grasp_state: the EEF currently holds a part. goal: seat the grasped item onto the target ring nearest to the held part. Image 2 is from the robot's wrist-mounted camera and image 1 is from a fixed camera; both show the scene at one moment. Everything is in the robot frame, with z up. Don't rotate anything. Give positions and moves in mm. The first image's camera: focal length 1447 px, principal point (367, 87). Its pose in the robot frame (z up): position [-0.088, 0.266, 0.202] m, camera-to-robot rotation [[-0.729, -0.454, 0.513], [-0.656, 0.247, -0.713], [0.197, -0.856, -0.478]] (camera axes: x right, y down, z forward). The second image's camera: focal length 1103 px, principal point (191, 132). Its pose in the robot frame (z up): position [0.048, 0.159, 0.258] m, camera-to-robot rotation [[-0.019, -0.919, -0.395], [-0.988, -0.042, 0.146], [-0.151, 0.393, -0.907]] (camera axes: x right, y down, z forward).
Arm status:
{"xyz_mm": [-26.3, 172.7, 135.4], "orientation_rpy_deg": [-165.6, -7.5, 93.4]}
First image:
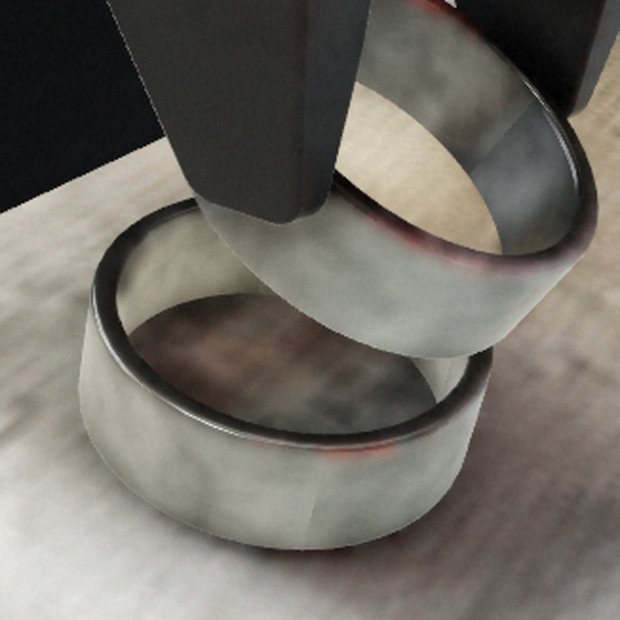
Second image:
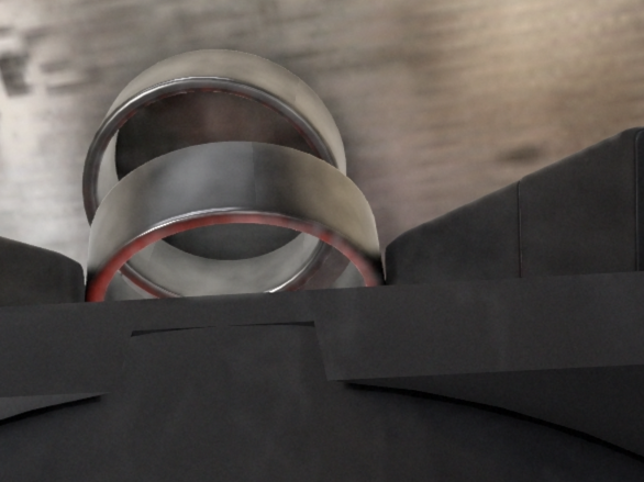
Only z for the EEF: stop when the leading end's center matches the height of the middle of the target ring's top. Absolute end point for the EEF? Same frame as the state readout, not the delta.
[-26.3, 172.7, 123.9]

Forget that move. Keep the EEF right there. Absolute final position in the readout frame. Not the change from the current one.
[-26.3, 172.7, 135.4]
